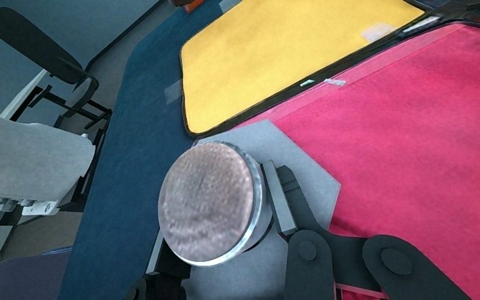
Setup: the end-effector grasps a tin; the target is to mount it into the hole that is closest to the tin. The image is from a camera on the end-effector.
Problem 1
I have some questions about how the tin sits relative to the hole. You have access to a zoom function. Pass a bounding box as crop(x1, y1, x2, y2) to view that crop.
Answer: crop(160, 100, 350, 290)
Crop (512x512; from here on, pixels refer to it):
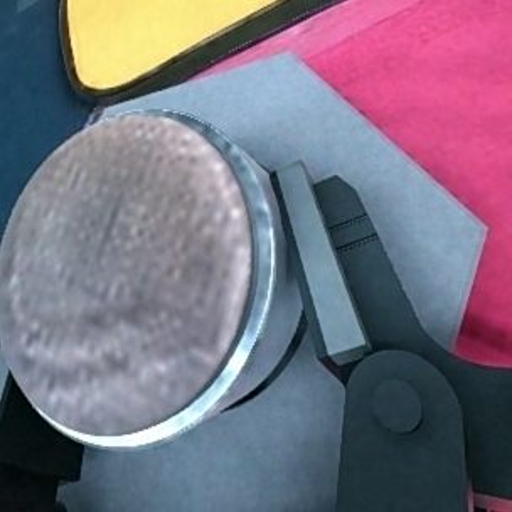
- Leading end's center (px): [181, 264]
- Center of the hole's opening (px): [191, 266]
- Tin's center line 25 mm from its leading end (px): [116, 255]
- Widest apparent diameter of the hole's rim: 267 px
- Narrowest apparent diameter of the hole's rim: 221 px
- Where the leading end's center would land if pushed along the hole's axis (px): [200, 269]

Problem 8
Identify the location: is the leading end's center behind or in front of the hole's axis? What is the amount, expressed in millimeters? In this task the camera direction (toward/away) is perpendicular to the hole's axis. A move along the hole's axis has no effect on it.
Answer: In front, 2.7 mm

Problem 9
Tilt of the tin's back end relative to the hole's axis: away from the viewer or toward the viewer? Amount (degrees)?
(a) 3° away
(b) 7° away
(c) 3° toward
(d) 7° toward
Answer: c

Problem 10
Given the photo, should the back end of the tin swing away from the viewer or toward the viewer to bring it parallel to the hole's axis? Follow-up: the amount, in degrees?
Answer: Away, 3°

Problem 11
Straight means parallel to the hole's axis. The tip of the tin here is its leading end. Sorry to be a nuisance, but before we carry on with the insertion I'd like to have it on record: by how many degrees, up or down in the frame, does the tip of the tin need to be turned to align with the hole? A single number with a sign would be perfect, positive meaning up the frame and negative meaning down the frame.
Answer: -4°

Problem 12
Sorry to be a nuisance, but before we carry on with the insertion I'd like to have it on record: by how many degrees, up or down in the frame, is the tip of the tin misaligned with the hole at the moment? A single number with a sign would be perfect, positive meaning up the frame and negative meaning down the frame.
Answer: +4°
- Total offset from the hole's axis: 2.7 mm
